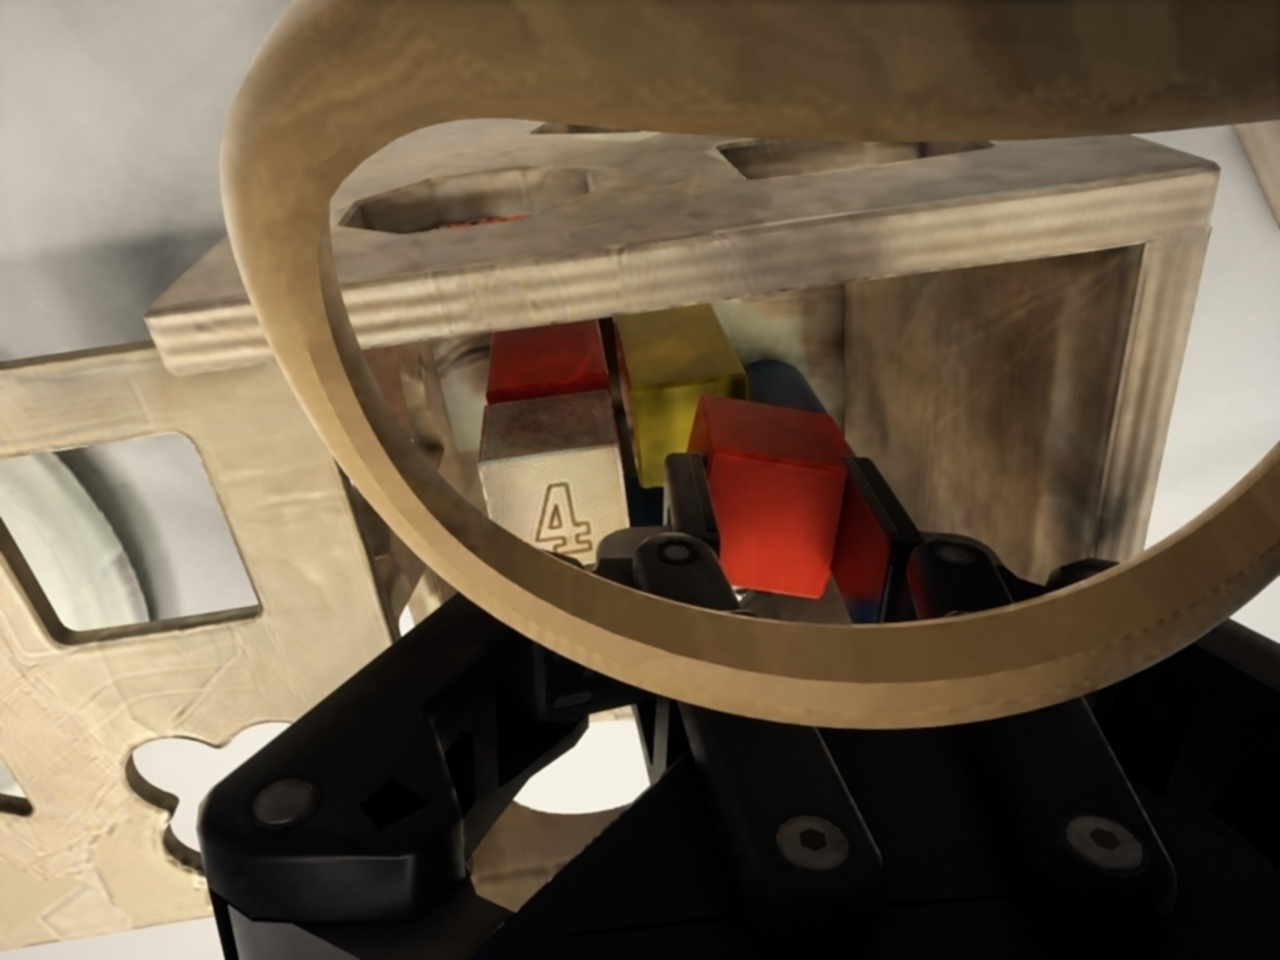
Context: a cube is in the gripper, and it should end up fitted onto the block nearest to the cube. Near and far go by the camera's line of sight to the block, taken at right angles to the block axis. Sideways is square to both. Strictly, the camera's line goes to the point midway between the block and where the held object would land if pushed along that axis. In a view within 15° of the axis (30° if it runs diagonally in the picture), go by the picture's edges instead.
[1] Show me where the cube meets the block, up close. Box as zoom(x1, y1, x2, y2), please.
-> zoom(540, 250, 880, 590)
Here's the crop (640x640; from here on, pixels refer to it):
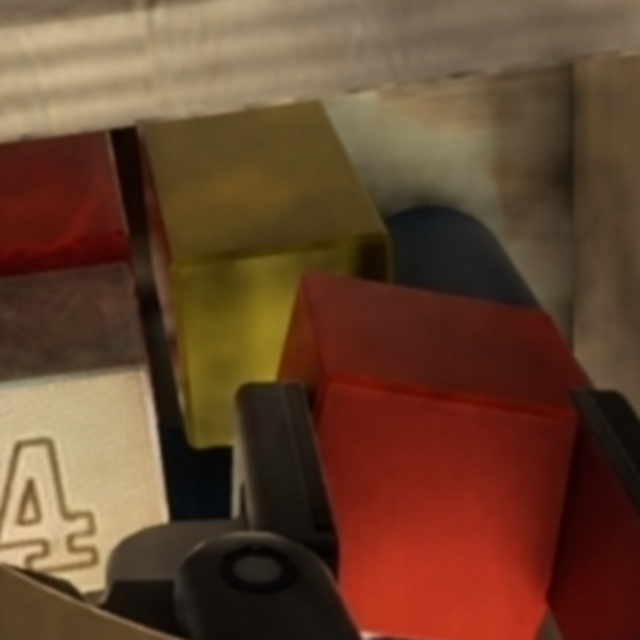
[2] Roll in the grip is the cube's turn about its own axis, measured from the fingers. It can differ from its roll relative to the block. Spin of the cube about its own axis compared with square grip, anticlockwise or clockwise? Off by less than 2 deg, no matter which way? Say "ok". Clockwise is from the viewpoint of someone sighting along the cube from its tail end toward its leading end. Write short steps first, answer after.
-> Across its leading end, its midline runs from [273, 382] to [517, 422]
Square in the fingers, that would run from [270, 399] to [521, 405]
So it's rolled about 9° clockwise
Final answer: clockwise
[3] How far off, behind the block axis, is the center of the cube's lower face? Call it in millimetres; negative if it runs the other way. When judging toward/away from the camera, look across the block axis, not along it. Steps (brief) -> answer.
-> Leading end at [396, 402], block at [288, 347]
Gap along the axis ≈ 25.5 mm
Pushed straight on, it lands at [354, 304]
Its miss has a component of 16.5 px toward the viewer
Scale that way ≈ 6.9 px/mm
Offset = 16.5 / 6.9 = 2.4 mm
Final answer: -2.4
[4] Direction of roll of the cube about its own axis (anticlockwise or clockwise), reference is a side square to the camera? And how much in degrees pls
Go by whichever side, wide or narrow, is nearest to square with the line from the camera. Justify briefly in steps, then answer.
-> Across its leading end, its midline runs from [273, 382] to [517, 422]
Square to the camera, that would run from [275, 435] to [519, 368]
So it's rolled about 28° clockwise
Final answer: clockwise, 28 deg
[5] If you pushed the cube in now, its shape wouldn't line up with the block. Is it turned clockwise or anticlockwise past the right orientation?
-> It's turned clockwise past it.
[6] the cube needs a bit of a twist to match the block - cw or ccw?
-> ccw
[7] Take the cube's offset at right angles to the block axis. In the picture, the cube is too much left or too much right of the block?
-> Too much right
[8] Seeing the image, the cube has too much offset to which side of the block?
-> The right
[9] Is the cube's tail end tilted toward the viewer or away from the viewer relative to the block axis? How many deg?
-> toward, 4 deg
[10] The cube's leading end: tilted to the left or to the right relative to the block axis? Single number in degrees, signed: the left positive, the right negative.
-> -4
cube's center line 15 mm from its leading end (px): [414, 466]
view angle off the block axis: 29 deg
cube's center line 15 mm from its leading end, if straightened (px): [425, 471]
